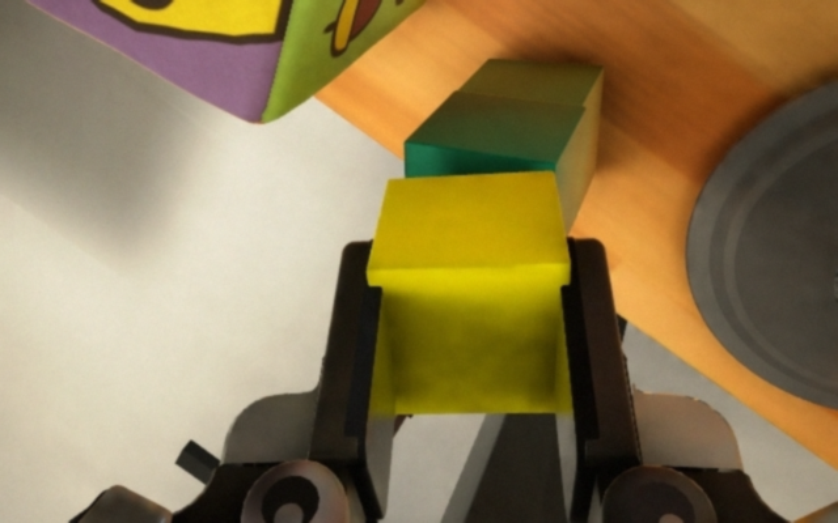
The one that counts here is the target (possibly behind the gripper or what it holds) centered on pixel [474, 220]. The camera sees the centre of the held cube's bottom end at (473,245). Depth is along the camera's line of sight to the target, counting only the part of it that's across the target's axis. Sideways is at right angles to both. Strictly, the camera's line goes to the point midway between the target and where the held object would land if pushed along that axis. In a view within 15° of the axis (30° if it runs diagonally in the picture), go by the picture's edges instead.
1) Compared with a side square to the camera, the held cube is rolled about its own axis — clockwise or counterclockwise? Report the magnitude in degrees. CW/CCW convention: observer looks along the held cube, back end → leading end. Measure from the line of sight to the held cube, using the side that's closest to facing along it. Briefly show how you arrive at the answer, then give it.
Across its leading end, its midline runs from (396,248) to (552,242)
Square to the camera, that would run from (396,244) to (552,246)
So it's rolled about 3° counterclockwise
=> 3° counterclockwise
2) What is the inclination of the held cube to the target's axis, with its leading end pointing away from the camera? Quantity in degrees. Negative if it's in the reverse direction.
8
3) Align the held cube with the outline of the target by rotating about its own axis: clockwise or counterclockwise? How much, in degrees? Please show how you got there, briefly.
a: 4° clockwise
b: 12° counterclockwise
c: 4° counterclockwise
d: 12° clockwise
Across its leading end, its midline runs from (396,248) to (552,242)
Matched to the target, that would run from (396,243) to (552,247)
So it's rolled about 4° counterclockwise
=> a
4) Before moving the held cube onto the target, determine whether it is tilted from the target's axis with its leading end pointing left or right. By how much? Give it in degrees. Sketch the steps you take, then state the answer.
Leading end at (473,245)
20 mm back along its center line: (472,312)
If it were straight, that would be at (435,307)
The difference has a component of 33.8 px right
At about 6.17 px/mm, that's 33.8 / 6.17 = 5.5 mm
Its back end leans asin(5.5 / 20) = 16° that way, so its leading end points left
=> 16° left
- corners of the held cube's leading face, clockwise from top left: (387,177), (554,170), (551,306), (404,310)
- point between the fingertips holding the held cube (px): (472,282)
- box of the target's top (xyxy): [402, 140, 556, 296]
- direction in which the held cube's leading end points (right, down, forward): [0.07, -0.56, 0.83]
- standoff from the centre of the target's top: 8.0 mm
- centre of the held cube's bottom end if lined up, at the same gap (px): (460,241)
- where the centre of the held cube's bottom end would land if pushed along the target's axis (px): (486,224)
